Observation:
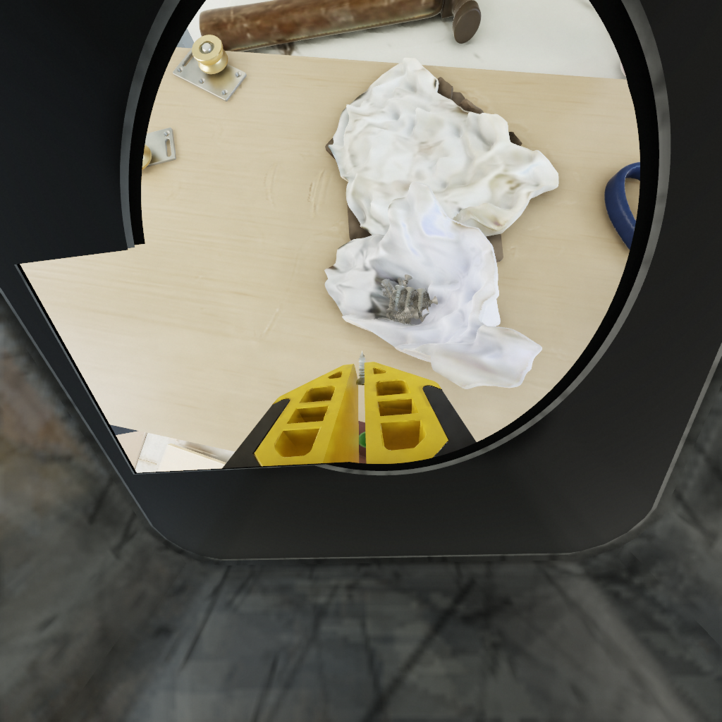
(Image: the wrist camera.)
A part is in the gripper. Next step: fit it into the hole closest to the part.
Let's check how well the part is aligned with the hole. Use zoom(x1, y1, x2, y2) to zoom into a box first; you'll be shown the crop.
zoom(300, 340, 440, 480)
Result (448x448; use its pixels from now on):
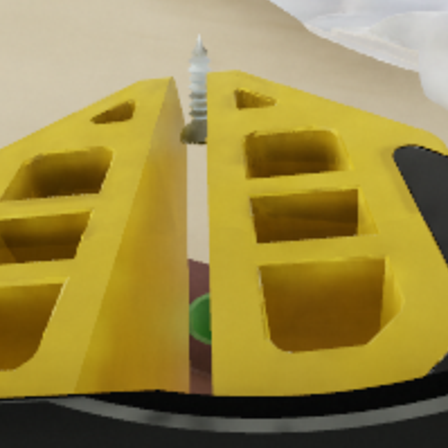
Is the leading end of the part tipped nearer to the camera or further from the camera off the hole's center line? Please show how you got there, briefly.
If it were straight, the part would be seen about 62° from end-on
It's seen about 73° from end-on
Its tail end leans 73 - 62 = 11° further from the camera, so its leading end points nearer to the camera
So: nearer
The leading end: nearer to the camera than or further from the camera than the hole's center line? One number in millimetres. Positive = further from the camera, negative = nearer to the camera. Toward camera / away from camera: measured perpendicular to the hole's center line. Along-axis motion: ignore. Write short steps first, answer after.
Leading end at (200, 141), hole at (224, 317)
Gap along the axis ≈ 28.9 mm
Pushed straight in, it lands at (208, 295)
Its miss has a component of 22.7 px further from the camera
Scale that way ≈ 4.19 px/mm
Offset = 22.7 / 4.19 = 5.4 mm
So: 5.4
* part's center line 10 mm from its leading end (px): (199, 77)
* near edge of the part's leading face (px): (200, 149)
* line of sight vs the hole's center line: 49 degrees
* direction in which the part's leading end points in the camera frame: [0.01, 0.98, 0.19]
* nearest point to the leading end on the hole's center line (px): (217, 158)
